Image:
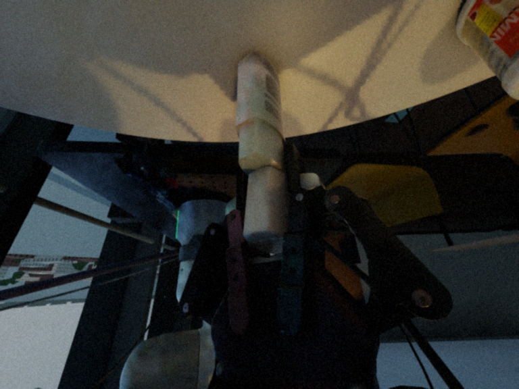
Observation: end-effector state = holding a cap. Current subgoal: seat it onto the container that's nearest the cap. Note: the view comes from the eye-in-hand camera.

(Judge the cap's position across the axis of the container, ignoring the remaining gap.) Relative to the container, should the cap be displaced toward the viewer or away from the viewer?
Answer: Toward the viewer

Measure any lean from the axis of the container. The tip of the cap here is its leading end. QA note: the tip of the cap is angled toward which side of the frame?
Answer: Right

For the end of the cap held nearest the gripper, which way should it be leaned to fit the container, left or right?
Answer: right

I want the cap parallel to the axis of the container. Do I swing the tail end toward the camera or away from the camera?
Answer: away

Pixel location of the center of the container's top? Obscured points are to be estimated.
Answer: (264, 171)

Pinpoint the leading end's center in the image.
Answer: (275, 187)

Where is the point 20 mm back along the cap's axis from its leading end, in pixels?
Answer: (274, 211)

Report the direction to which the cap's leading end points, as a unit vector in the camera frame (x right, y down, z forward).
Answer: [0.05, -0.84, 0.53]

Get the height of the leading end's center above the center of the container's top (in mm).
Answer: 5

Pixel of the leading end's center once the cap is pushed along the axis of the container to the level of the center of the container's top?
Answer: (274, 180)
